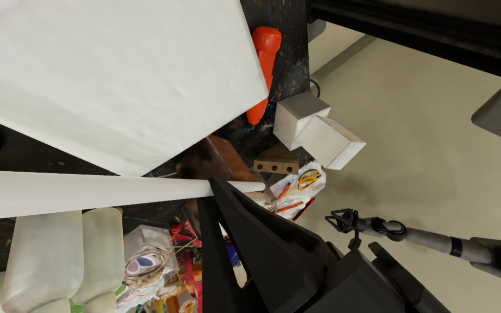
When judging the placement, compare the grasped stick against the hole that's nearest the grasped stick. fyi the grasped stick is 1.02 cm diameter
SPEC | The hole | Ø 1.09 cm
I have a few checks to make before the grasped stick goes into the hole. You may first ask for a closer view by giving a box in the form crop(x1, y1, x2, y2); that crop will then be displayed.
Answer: crop(220, 140, 320, 240)
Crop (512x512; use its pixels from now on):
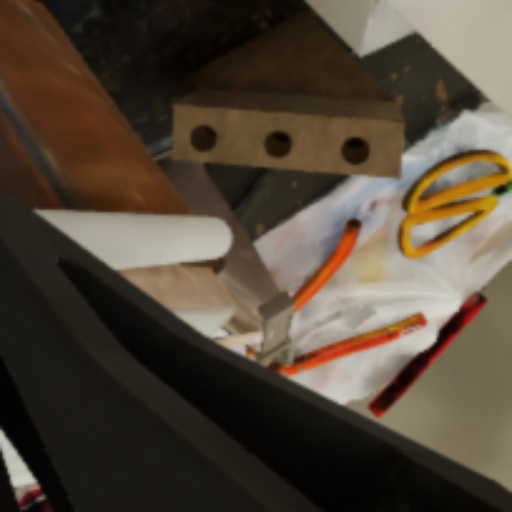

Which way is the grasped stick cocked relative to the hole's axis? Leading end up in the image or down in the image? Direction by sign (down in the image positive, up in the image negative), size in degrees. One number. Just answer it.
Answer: 14

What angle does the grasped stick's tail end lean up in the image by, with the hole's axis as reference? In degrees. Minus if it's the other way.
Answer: 14

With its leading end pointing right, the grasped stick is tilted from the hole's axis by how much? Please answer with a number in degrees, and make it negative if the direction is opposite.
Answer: 9

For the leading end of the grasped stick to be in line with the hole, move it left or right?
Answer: Right

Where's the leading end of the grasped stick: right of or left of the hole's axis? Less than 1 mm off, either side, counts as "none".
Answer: Left

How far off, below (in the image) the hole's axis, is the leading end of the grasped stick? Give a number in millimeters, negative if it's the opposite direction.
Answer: 1

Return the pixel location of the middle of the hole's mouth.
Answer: (278, 144)

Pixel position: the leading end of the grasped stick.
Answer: (212, 238)

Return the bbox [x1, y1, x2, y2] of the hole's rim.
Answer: [264, 130, 292, 158]

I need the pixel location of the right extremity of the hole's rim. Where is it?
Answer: (292, 145)

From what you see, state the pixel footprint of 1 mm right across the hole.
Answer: 2.6

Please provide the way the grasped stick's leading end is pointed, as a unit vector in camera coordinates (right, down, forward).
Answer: [0.34, 0.15, 0.93]

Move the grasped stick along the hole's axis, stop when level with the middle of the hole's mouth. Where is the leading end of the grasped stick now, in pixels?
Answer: (264, 146)

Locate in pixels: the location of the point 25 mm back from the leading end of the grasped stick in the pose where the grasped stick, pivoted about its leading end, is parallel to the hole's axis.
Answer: (196, 267)

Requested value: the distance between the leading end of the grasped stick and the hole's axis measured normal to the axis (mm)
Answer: 6
